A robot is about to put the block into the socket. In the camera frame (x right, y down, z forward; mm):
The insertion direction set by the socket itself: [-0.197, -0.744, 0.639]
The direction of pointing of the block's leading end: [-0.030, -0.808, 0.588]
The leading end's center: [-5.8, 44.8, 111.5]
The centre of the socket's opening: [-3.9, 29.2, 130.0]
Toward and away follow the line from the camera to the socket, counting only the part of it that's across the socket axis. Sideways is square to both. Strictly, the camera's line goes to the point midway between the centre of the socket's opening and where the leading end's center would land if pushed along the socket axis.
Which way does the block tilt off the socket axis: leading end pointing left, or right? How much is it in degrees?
10° right
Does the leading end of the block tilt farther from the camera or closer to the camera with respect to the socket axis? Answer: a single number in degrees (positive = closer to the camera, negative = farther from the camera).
+4
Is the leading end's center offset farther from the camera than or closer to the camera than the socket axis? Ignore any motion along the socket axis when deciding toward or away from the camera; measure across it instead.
Closer
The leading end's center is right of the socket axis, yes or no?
No
